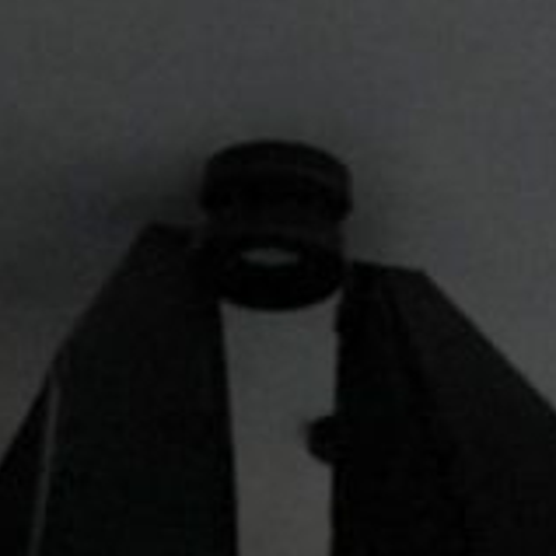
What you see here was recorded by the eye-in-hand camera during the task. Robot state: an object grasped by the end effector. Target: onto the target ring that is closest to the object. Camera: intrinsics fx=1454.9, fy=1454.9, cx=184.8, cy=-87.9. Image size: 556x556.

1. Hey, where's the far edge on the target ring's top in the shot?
(273, 240)
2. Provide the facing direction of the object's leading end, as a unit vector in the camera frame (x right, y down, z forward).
[0.06, -0.71, 0.71]
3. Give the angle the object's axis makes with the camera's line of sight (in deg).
58
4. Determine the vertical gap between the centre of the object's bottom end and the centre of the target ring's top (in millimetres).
1.7
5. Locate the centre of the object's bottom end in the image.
(270, 243)
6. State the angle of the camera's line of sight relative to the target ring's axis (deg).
63
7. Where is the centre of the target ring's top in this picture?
(274, 206)
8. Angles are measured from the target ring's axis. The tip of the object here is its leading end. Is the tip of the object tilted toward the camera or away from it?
away
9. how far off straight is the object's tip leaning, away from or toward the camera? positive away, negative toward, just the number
+7°
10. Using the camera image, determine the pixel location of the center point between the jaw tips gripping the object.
(260, 253)
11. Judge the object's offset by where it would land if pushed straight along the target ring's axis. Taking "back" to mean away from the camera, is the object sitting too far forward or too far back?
too far back
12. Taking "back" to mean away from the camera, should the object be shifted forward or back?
forward
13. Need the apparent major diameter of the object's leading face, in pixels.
154
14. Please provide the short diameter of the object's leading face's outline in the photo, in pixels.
84
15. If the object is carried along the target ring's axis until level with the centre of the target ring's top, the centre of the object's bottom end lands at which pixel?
(271, 217)
